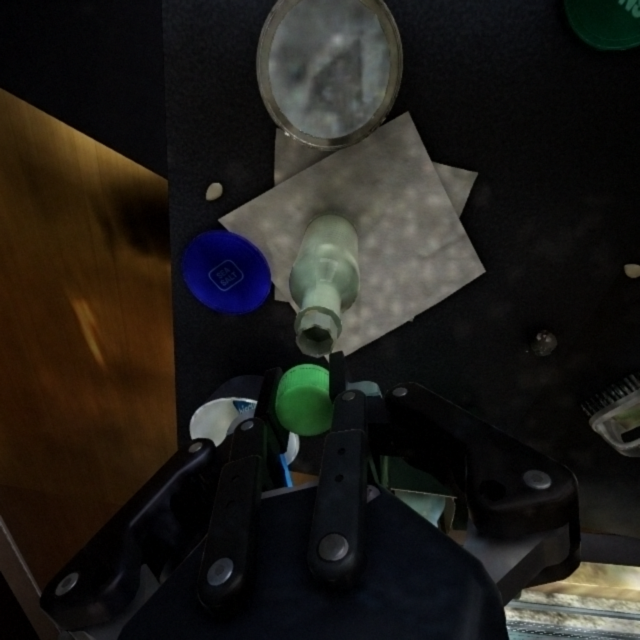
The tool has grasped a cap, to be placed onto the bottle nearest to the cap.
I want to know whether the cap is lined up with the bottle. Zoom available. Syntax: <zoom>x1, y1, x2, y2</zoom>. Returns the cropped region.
<zoom>230, 290, 390, 450</zoom>
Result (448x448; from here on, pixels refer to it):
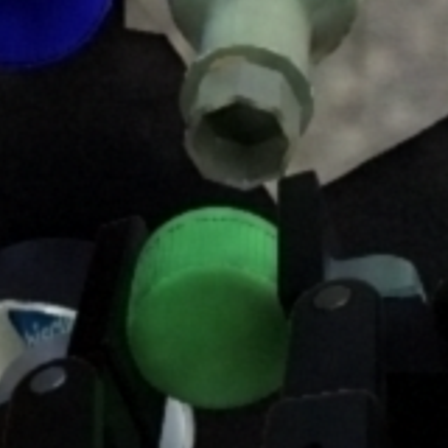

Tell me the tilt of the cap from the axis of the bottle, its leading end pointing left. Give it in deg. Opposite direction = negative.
+4

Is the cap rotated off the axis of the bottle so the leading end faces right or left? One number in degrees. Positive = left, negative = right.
+4

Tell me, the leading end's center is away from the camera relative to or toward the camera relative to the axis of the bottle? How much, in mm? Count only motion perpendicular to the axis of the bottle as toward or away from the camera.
away, 2.7 mm

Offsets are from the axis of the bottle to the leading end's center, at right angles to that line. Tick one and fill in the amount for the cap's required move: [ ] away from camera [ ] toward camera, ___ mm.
Toward camera, 2.7 mm

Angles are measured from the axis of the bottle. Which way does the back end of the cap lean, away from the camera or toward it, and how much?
Toward the camera, 11 degrees.

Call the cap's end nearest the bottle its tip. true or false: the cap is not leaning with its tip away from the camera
false
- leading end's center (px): (218,280)
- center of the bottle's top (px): (240,143)
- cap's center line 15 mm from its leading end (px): (216,337)
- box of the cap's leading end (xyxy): [135, 206, 301, 350]
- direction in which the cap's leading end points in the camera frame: [-0.01, -0.37, 0.93]
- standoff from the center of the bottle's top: 33.8 mm
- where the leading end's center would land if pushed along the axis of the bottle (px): (239,155)
